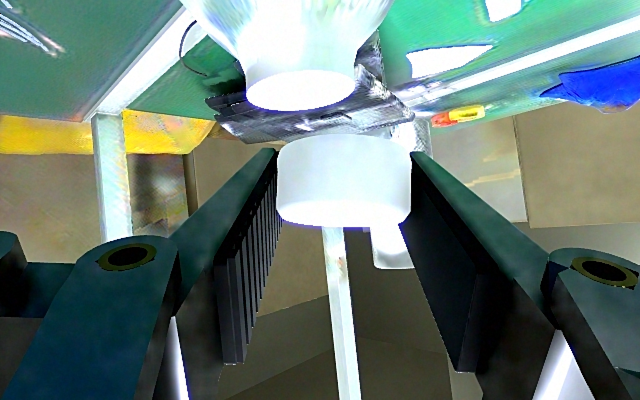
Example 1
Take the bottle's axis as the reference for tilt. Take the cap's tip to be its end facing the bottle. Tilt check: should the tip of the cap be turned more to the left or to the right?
left

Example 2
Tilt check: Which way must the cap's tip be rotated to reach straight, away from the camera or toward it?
The tip must be rotated 8° toward the camera.

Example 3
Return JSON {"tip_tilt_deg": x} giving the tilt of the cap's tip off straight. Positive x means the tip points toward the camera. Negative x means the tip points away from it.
{"tip_tilt_deg": -8}

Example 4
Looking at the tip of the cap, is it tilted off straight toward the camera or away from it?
Away

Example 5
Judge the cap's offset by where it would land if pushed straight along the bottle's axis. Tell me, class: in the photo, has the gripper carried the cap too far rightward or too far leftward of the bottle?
It has carried it too far rightward.
